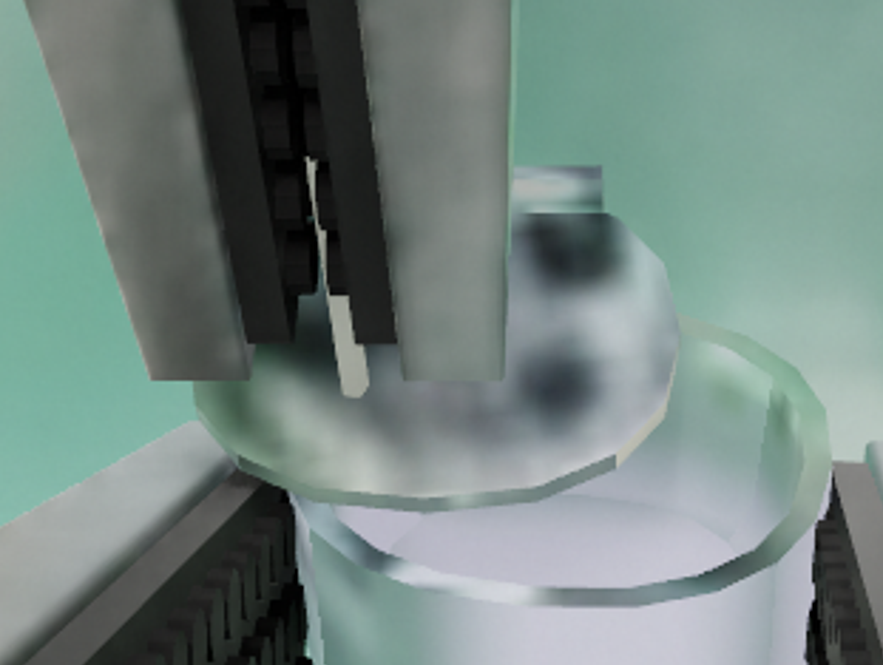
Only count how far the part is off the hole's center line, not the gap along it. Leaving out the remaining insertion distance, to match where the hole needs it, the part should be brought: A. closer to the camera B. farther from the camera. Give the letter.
A
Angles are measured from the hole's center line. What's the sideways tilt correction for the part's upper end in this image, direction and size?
Right, 2°
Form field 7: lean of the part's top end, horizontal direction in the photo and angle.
Left, 2°
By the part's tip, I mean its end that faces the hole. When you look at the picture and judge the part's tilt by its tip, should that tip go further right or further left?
The tip should go further left.
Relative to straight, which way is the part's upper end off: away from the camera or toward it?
Its upper end is off toward the camera.
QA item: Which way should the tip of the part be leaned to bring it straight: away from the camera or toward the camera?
The tip should be leaned 10° toward the camera.
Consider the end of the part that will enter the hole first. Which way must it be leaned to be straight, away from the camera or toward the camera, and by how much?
Toward the camera, 10°
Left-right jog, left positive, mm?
-5.9 mm
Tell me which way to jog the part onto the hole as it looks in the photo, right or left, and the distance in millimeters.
Right, 5.9 millimeters
